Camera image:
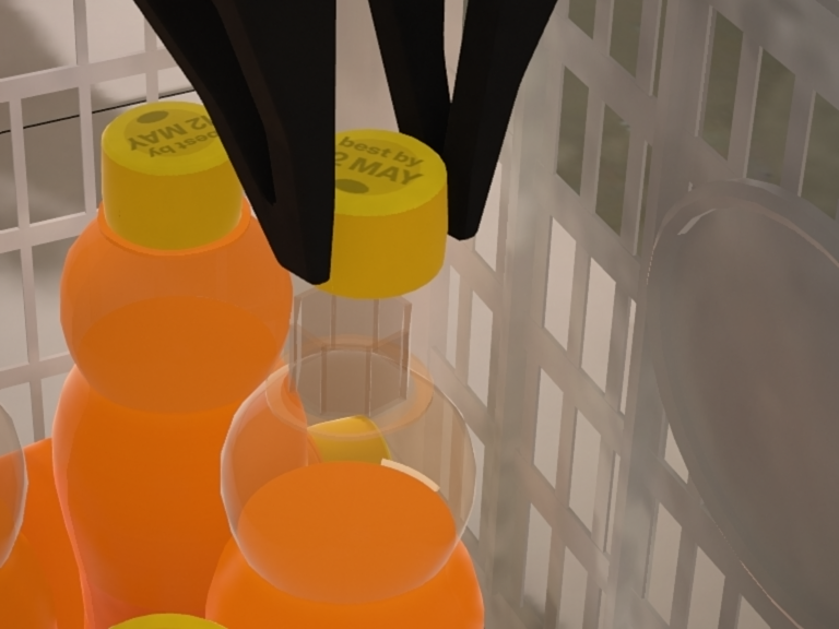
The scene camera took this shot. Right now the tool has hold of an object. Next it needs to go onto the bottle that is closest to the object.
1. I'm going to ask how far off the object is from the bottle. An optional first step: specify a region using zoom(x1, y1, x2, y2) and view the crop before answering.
zoom(210, 80, 510, 380)
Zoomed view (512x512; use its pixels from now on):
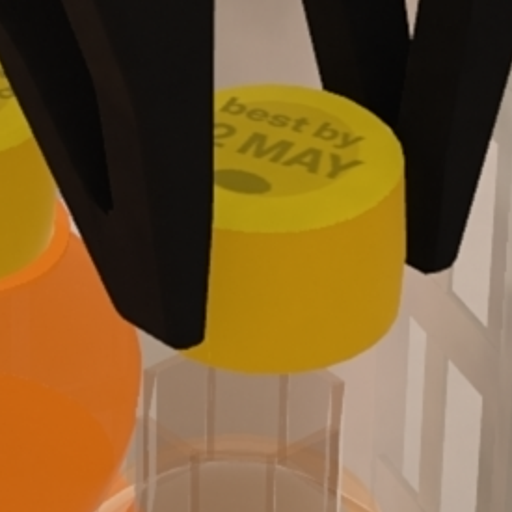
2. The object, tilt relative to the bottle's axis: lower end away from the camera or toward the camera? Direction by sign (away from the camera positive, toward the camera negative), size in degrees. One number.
1
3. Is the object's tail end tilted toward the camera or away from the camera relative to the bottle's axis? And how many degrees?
1° toward
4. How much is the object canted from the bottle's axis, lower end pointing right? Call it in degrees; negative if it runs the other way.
1
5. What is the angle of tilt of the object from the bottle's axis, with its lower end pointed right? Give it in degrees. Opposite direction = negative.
1
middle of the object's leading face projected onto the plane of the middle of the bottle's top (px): (268, 361)
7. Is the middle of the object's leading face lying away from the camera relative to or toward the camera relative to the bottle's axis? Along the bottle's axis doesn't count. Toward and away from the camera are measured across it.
away
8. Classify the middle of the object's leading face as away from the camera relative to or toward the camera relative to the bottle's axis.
away
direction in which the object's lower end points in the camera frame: [-0.01, 0.81, 0.59]
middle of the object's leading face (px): (270, 298)
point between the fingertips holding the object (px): (288, 295)
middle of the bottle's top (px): (240, 399)
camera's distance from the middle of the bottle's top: 43.4 cm
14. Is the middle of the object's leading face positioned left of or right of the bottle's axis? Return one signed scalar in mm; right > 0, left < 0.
2.9
